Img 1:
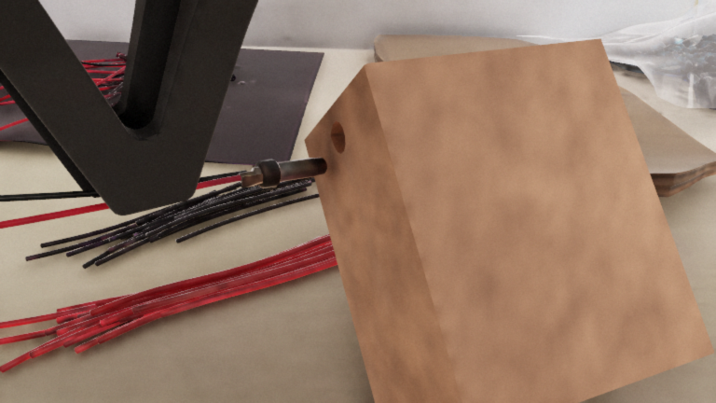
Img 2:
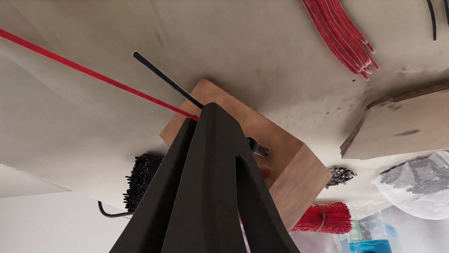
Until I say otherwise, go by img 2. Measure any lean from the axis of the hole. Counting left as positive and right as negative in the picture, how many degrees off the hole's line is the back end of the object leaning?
4.3°
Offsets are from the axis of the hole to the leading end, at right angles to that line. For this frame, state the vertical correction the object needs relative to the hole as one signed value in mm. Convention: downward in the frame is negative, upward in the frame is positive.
-7.5 mm
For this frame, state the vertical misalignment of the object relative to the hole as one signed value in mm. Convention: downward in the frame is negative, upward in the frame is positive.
+7.5 mm
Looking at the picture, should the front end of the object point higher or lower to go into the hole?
lower
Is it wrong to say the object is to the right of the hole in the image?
No
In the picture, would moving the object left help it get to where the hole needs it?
Yes
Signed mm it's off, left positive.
-2.4 mm
